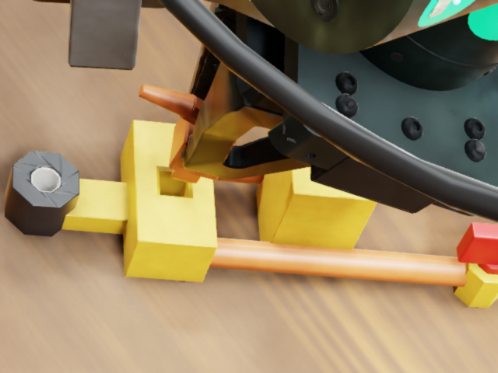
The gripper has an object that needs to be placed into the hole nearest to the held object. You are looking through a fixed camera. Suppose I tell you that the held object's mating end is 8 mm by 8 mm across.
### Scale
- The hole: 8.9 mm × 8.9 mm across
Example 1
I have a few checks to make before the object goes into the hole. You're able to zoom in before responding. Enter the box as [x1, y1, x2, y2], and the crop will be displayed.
[120, 140, 220, 240]
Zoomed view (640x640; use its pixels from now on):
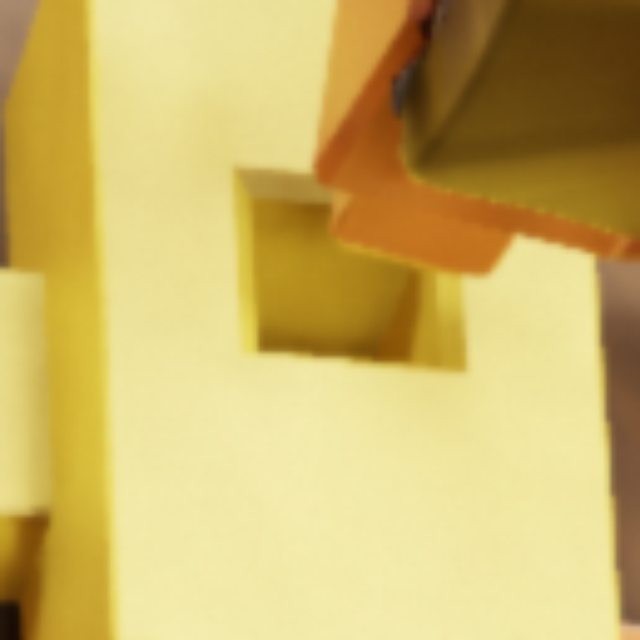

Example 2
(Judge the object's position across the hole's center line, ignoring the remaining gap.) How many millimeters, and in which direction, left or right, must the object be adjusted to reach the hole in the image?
1.3 mm, left

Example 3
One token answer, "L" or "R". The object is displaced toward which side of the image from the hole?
R

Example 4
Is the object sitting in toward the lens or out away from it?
out

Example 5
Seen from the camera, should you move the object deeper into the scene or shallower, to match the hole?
Shallower

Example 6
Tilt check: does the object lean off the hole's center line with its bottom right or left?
Left

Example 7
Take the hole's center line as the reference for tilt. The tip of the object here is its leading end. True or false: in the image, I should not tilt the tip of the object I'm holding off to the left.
True

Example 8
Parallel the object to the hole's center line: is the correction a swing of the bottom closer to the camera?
Yes

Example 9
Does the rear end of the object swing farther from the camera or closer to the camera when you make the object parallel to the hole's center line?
Farther

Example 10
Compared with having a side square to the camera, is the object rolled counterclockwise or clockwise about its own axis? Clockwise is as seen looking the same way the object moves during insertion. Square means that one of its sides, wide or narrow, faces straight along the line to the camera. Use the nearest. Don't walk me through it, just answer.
Counterclockwise
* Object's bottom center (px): (403, 210)
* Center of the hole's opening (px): (349, 270)
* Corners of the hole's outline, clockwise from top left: (245, 177), (445, 194), (455, 364), (253, 346)
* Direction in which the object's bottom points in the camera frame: [-0.31, 0.43, 0.85]
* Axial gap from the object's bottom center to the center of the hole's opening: 4.1 mm
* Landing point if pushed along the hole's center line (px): (384, 260)
